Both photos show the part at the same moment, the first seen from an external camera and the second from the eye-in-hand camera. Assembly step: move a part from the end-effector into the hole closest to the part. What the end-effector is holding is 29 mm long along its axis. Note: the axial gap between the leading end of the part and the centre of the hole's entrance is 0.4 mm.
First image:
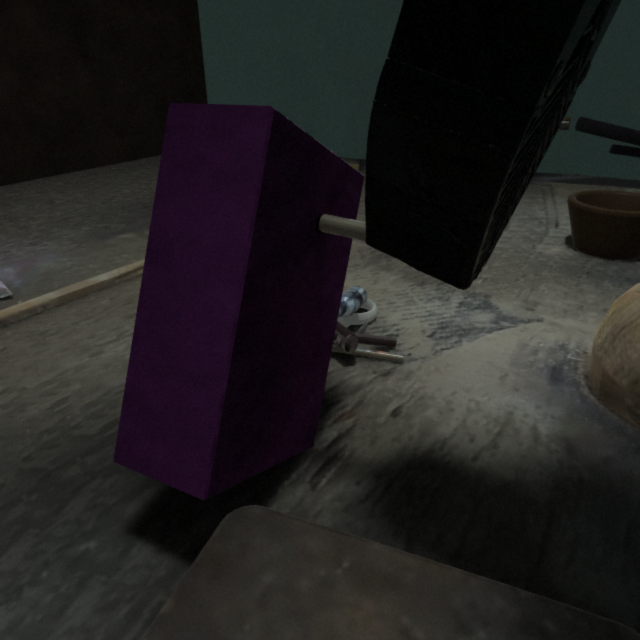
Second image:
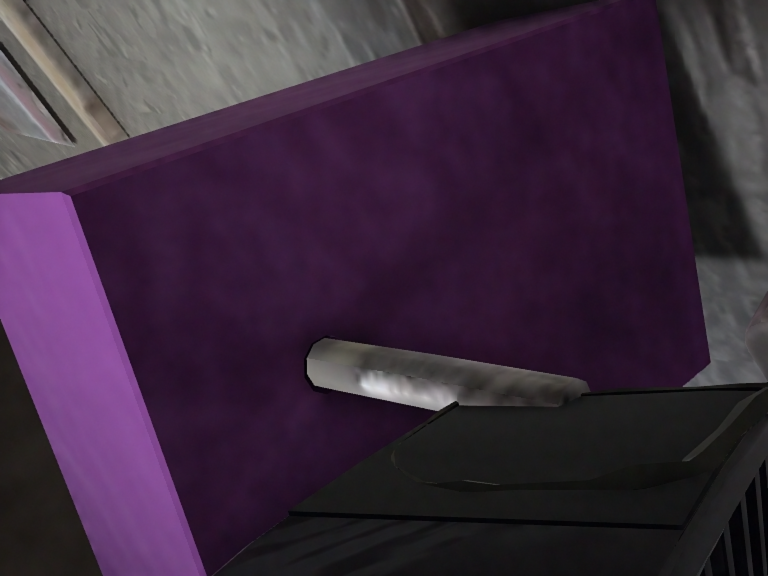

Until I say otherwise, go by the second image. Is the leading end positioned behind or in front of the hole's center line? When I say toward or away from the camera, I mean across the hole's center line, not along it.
In front
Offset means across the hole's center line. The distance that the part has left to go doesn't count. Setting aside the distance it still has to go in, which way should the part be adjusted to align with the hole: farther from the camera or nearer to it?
Farther
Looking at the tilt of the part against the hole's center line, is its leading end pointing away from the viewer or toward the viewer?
Toward
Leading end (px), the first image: [323, 222]
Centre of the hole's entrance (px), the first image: [320, 224]
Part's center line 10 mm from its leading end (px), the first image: [356, 229]
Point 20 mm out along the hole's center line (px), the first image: [391, 233]
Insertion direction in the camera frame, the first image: [-0.89, -0.20, 0.41]
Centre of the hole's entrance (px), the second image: [327, 364]
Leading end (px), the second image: [325, 362]
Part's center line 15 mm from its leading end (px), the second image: [438, 385]
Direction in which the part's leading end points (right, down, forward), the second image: [-0.70, -0.07, 0.71]
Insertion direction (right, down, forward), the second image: [-0.66, -0.07, 0.75]
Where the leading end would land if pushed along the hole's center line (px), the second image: [322, 362]
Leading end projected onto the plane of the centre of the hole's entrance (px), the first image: [322, 222]
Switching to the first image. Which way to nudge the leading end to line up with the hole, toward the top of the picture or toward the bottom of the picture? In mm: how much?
0.4 mm down
